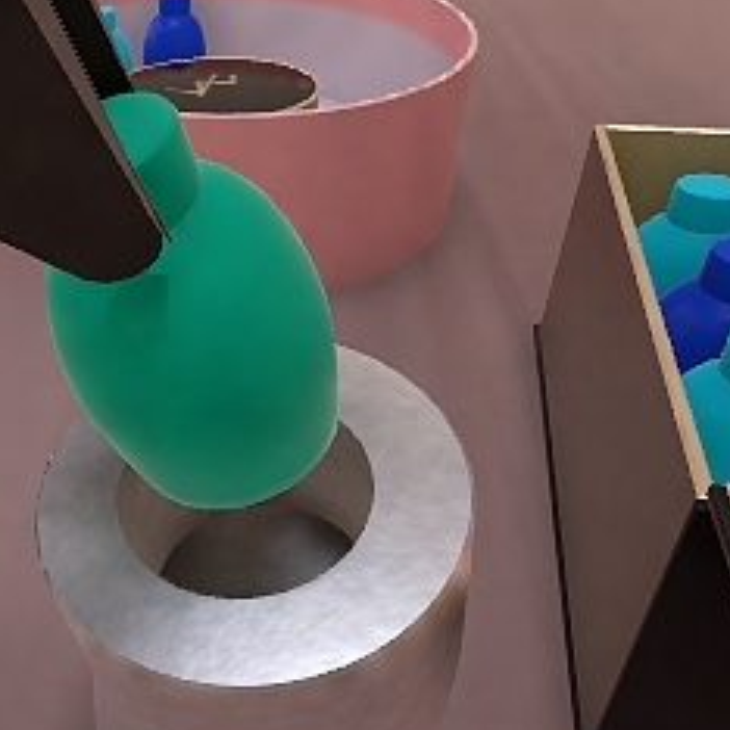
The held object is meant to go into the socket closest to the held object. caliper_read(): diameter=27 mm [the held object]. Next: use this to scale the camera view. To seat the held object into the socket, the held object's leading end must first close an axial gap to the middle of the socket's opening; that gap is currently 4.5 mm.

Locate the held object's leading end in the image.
(236, 429)

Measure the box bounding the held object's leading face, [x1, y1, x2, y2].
[140, 352, 341, 515]

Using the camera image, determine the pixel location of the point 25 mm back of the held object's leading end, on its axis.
(163, 272)

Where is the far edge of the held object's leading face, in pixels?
(222, 358)

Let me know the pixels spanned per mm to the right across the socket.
8.9

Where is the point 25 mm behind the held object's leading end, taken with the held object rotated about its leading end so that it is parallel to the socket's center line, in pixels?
(204, 264)

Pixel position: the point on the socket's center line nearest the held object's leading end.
(235, 463)

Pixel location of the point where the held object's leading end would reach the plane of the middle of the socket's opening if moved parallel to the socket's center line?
(241, 453)

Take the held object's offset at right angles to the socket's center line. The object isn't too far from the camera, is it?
Yes, it is.

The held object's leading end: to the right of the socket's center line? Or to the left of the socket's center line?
right

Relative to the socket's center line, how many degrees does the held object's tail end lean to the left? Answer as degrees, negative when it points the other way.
9

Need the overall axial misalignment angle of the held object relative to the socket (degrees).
9 degrees
